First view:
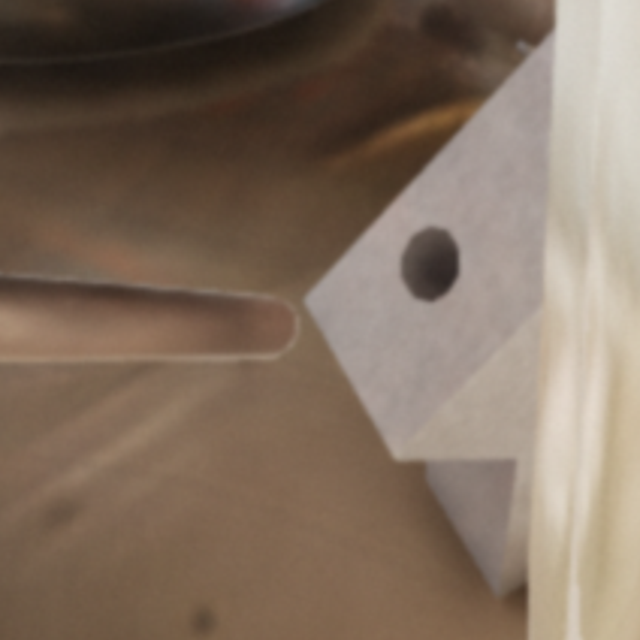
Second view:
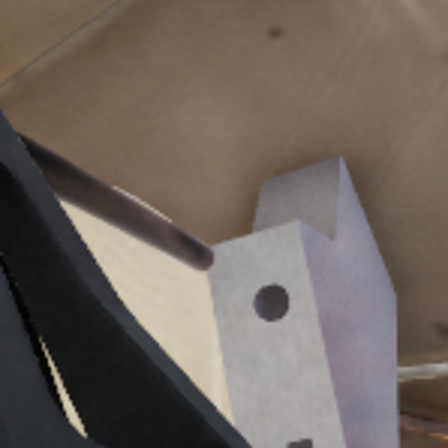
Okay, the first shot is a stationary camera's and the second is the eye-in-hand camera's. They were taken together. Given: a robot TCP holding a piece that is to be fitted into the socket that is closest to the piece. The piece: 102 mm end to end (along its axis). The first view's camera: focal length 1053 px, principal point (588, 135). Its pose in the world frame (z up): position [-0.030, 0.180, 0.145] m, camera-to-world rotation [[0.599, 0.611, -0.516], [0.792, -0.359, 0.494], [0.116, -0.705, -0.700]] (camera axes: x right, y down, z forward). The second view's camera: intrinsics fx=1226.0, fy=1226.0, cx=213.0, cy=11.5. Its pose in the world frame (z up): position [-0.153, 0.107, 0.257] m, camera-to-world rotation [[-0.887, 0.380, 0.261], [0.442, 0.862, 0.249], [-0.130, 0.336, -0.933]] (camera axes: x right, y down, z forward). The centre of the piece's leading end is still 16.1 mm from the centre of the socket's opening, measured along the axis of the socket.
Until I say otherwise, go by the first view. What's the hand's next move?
Tilt the piece's rear end 5.8 degrees up in the image, pivoting on its leading end. Move the piece 7.6 mm up in the image. Then guide it straight in.
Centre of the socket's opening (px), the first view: (429, 264)
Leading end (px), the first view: (289, 326)
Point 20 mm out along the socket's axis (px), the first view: (278, 226)
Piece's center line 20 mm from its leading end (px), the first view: (64, 327)
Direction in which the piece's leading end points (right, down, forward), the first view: [0.48, 0.15, 0.86]
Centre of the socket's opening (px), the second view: (271, 302)
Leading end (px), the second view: (207, 261)
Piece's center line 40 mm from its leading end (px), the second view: (81, 195)
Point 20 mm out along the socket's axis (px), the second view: (228, 283)
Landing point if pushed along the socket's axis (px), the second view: (242, 277)
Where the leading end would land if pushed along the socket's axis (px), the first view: (411, 343)
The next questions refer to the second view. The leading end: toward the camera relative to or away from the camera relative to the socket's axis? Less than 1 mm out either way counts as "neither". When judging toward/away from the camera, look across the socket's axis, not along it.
Away
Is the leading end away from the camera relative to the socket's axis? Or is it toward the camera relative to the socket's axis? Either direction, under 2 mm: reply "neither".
Away
